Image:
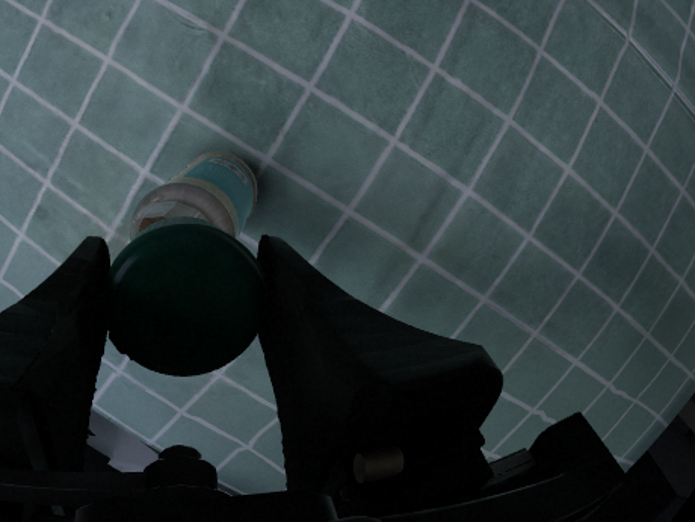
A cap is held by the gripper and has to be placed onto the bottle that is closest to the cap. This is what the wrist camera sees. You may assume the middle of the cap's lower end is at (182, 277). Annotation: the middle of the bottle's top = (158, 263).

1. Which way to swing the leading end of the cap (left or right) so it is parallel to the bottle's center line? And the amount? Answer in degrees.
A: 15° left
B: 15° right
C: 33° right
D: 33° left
B

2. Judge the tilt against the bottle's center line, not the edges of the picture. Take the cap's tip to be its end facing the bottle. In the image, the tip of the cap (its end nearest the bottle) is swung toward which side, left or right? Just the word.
left

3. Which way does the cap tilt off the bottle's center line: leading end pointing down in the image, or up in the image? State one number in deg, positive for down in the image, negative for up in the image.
+6

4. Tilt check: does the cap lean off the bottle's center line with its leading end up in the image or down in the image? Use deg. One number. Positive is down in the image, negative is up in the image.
+6

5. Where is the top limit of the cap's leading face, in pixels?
(183, 215)

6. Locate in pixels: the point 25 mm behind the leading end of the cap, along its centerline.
(182, 313)

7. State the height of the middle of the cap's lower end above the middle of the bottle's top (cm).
0.8 cm

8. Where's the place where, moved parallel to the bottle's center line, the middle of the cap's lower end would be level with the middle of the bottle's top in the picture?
(190, 265)
